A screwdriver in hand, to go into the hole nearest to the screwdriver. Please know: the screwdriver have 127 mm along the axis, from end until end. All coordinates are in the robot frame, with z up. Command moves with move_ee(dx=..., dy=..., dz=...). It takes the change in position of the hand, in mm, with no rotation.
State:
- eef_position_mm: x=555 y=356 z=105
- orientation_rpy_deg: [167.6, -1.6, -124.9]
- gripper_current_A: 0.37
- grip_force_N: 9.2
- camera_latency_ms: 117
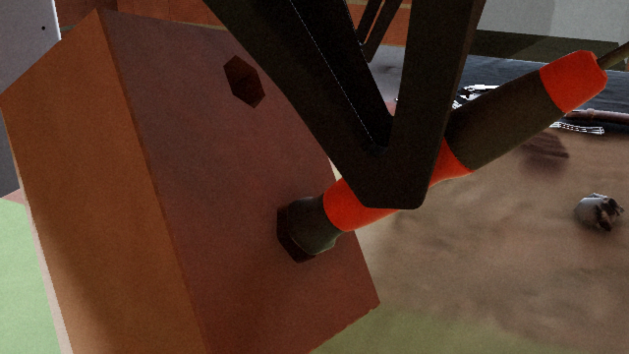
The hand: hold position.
move_ee(dx=0, dy=0, dz=0)
